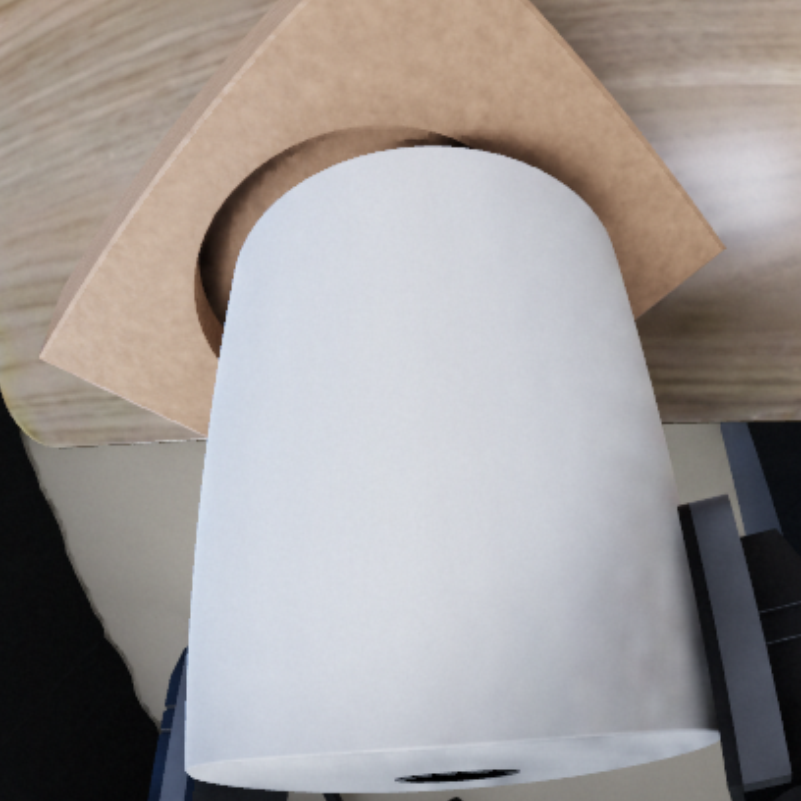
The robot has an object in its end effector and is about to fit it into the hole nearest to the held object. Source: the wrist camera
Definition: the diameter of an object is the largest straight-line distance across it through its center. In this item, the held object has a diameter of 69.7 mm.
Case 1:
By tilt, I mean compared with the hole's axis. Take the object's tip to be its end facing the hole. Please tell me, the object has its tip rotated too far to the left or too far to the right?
Too far to the right.
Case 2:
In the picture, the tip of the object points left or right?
right
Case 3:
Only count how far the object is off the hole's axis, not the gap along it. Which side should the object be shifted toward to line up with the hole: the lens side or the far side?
the far side
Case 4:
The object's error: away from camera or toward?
Toward the camera.
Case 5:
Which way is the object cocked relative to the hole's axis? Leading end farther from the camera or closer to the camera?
Closer
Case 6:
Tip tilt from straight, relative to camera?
10.2° toward the camera.
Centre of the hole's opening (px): (371, 291)
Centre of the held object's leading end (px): (426, 302)
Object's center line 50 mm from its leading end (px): (441, 562)
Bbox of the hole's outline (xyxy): [194, 125, 540, 417]
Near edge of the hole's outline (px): (324, 133)
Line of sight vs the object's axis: 47.4 deg
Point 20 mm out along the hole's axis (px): (386, 353)
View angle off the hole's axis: 34.7 deg
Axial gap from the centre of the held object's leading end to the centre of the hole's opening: 13.5 mm
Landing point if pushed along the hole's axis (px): (413, 264)
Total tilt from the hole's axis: 14.6 deg
